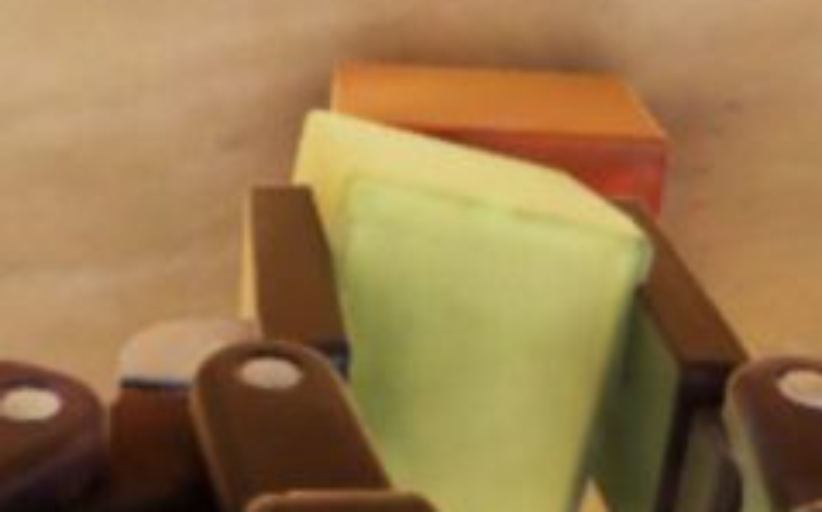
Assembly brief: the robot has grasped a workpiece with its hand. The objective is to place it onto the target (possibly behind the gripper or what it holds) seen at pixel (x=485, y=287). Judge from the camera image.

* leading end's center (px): (405, 281)
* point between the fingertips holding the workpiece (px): (429, 271)
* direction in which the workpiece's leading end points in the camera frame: [0.08, -0.25, 0.97]
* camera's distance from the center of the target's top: 18.5 cm
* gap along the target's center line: 5 mm
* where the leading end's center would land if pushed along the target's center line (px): (402, 265)

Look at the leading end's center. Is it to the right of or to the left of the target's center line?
left

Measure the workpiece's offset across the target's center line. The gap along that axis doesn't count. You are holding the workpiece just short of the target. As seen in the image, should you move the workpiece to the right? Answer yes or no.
Yes

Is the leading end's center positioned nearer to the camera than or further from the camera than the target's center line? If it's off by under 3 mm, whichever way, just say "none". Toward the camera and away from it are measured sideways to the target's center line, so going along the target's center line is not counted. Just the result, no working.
nearer

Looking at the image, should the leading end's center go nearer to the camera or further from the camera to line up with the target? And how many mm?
5 mm further

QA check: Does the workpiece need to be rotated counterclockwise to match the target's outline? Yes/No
Yes

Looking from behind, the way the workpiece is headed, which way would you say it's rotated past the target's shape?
Clockwise.

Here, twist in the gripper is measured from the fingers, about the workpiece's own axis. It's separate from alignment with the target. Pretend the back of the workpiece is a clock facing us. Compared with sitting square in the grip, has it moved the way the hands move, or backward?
It has moved the way the hands move, 8°.

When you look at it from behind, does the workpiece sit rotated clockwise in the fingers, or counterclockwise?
clockwise
